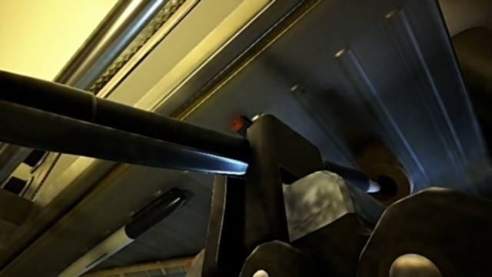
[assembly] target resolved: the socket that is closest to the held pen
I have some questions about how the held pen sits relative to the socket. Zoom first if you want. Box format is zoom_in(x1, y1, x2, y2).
zoom_in(320, 130, 420, 230)
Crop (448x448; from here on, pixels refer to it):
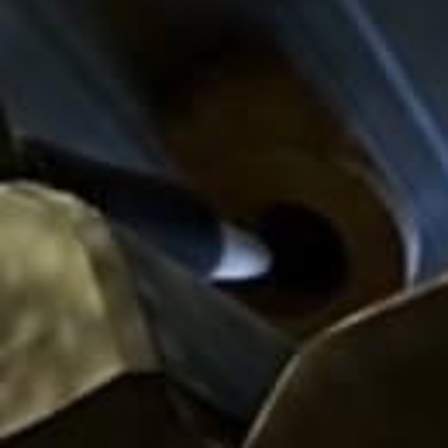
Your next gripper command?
Tilt the held pen's back end 14° right and 8° down in the image, pivoting on its leading end. Move the held pen 2 mm right. Then push it straight in.
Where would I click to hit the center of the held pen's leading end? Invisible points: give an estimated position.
[257, 258]
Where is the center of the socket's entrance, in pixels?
[281, 258]
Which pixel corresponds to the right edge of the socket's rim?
[347, 260]
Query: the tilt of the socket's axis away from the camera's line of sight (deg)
7
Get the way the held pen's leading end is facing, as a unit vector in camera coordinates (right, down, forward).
[0.71, 0.20, 0.67]
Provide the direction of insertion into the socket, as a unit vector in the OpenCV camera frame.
[0.52, 0.09, 0.85]
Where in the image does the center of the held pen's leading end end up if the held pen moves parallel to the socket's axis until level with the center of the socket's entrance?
[262, 256]
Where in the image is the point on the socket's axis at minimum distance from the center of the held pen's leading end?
[276, 261]
